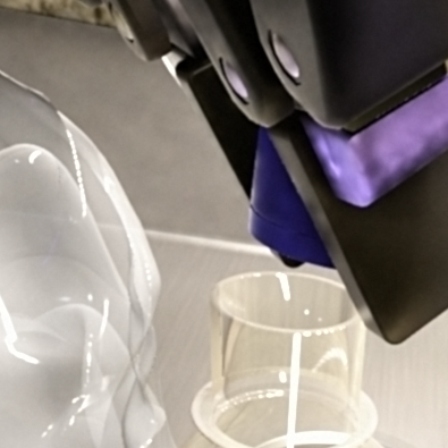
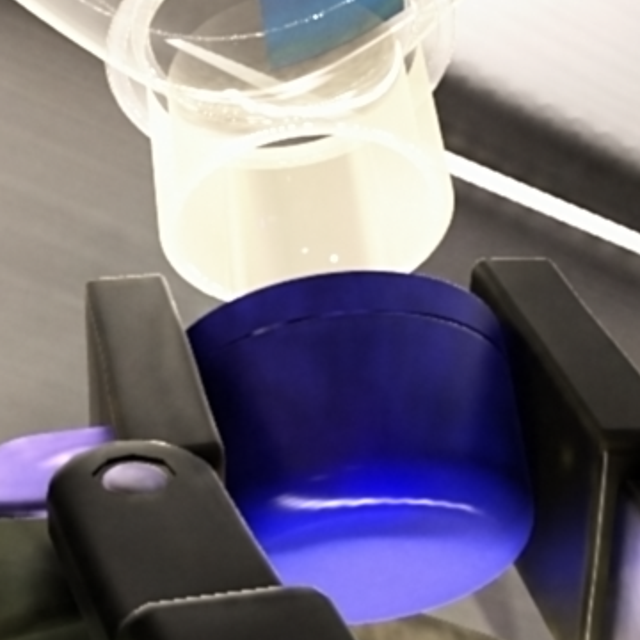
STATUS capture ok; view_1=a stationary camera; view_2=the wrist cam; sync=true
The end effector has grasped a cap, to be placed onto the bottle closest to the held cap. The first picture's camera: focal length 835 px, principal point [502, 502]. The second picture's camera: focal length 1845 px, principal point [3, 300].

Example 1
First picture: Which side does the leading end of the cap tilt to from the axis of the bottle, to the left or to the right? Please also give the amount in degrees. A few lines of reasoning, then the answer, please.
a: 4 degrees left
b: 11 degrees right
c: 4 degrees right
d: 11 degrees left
Leading end at [341, 245]
10 mm back along its center line: [349, 184]
If it were straight, that would be at [345, 184]
The difference has a component of 4.3 px to the right
At about 6.33 px/mm, that's 4.3 / 6.33 = 0.7 mm
Its back end leans asin(0.7 / 10) = 4° that way, so its leading end points to the left
Answer: a

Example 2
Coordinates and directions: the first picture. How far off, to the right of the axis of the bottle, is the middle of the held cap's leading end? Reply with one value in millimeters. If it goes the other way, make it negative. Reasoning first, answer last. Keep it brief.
Leading end at [341, 245], bottle at [290, 301]
Gap along the axis ≈ 7.9 mm
Pushed straight on, it lands at [338, 290]
Its miss has a component of 47.2 px to the right
Scale that way ≈ 6.08 px/mm
Offset = 47.2 / 6.08 = 7.8 mm
Answer: 7.8

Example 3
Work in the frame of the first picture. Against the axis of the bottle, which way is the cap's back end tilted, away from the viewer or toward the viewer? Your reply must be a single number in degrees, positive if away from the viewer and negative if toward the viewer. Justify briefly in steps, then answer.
Leading end at [341, 245]
10 mm back along its center line: [349, 184]
If it were straight, that would be at [345, 184]
The difference has a component of 1.4 px away from the viewer
At about 1.81 px/mm, that's 1.4 / 1.81 = 0.8 mm
Its back end leans asin(0.8 / 10) = 5° that way, so its leading end points toward the viewer
Answer: 5

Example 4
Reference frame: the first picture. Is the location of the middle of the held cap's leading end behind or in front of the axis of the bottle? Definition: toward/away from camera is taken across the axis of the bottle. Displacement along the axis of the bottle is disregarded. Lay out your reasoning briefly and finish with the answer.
The first picture: leading end at [341, 245], bottle at [290, 301]
The second picture: leading end at [328, 361], bottle at [305, 219]
Let g be the gap along the axis, d the offset away from the first picture's camera, and s the offset to the right in the first picture
s ≈ 7.8 mm
In the first picture it looks 9.9 mm out along the axis: 0.92 g + 0.4 d - 0.01 s = 9.9
In the second picture it looks 0.2 mm across the axis (right is positive): 0.77 d - 0.64 s = 0.2
Solving: g = 7.9 mm, d = 6.7 mm
Answer: Behind
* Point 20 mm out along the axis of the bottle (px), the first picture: [294, 176]
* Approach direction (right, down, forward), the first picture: [-0.17, 0.80, 0.57]
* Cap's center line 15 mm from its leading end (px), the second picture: [354, 515]
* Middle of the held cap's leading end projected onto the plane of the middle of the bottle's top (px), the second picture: [318, 291]

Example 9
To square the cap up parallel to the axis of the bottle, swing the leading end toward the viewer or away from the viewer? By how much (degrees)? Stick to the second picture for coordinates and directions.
Away, 6 degrees

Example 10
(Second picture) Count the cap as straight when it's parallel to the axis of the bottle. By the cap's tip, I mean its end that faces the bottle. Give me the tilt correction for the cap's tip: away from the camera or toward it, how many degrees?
Away from the camera, 6°
